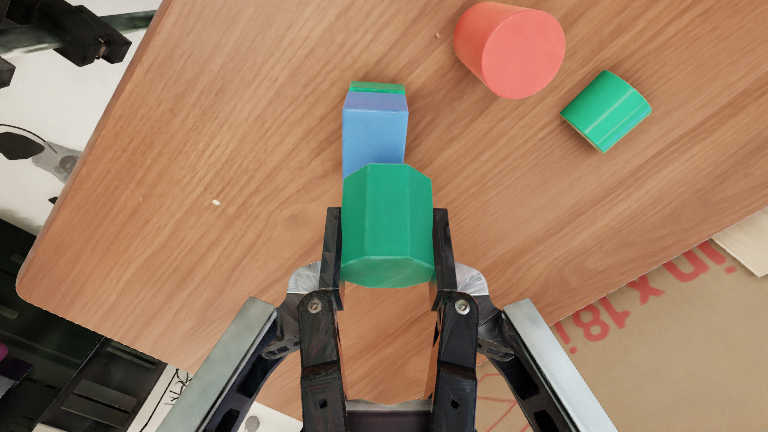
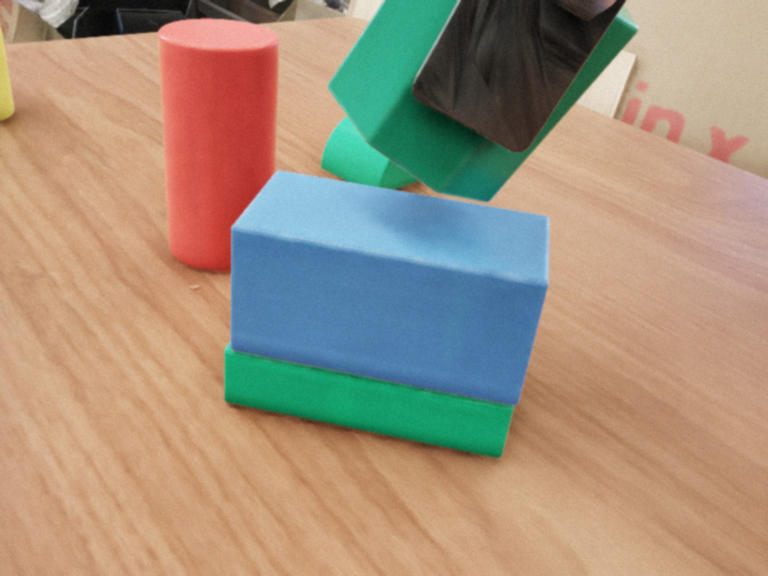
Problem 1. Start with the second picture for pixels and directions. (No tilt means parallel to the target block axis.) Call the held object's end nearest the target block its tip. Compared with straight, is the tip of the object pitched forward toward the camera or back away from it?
The tip is pitched back away from the camera.
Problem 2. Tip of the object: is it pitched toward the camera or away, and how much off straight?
Away, 2°
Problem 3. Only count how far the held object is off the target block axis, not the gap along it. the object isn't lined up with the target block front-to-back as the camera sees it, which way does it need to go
forward, toward the camera
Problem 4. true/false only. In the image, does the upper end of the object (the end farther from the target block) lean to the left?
false
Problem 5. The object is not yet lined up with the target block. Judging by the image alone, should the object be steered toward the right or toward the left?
Toward the left
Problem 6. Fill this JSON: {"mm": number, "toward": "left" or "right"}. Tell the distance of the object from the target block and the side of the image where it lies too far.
{"mm": 0.8, "toward": "right"}
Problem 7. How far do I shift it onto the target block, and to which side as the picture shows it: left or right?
0.8 mm to the left
